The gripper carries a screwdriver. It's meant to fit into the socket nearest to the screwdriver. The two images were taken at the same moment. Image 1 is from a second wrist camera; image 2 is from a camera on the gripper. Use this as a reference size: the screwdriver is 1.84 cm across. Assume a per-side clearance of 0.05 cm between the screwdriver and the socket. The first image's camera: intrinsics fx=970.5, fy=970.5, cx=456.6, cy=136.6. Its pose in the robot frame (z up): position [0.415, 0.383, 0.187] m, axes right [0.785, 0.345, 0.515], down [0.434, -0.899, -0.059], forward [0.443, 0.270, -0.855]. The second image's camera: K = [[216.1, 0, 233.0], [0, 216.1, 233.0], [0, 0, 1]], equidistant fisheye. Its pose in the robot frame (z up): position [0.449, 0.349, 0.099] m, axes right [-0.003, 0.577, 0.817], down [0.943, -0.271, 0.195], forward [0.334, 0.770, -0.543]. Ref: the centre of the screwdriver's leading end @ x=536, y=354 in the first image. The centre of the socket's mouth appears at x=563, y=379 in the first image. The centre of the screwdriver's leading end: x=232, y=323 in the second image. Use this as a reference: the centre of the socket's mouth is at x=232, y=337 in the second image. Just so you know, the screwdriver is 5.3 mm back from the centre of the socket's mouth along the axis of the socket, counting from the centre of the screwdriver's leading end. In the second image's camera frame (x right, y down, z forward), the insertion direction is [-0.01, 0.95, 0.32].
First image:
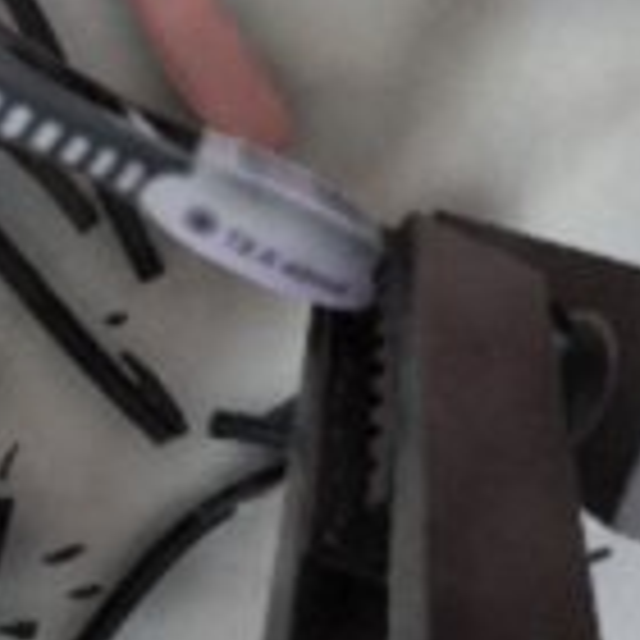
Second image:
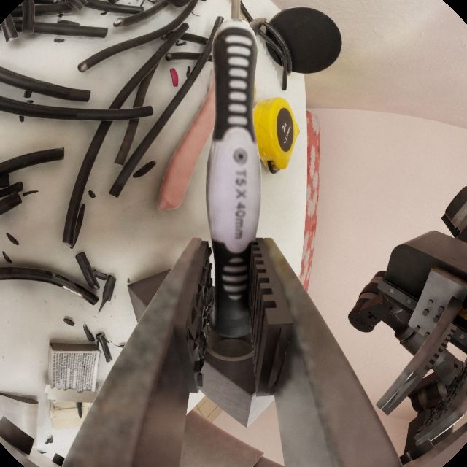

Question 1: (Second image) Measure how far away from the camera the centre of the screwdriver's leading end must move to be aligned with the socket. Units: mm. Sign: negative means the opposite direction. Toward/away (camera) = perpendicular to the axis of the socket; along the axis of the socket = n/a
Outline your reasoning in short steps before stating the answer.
The second image: leading end at x=232, y=323, socket at x=232, y=337
The first image: leading end at x=536, y=354, socket at x=563, y=379
Let g be the gap along the axis, d the offset away from the second image's camera, and s the offset to the right in the second image
s ≈ -0.1 mm
In the second image it looks 5.4 mm out along the axis: 0.69 g + 0.73 d = 5.4
In the first image it looks -1.8 mm across the axis (down is positive): -0.75 d - 0.66 s = -1.8
Solving: g = 5.2 mm, d = 2.5 mm
So: -2.5
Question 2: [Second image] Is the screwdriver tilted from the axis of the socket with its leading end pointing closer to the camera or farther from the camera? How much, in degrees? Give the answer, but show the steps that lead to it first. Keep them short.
If it were straight, the screwdriver would be seen about 47° from end-on
It's seen about 49° from end-on
Its rear end leans 49 - 47 = 2° farther from the camera, so its leading end points closer to the camera
So: 2° closer
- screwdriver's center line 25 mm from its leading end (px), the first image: x=405, y=289
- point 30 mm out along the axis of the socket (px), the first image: x=406, y=307
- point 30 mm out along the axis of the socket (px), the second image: x=233, y=268
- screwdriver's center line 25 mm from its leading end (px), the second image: x=233, y=263
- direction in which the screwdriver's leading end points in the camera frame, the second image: [-0.01, 0.95, 0.30]
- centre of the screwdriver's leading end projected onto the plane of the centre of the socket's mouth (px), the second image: x=232, y=333
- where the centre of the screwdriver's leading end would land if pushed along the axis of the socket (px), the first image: x=562, y=365
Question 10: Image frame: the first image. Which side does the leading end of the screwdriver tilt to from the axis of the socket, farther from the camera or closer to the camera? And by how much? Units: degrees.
1° closer
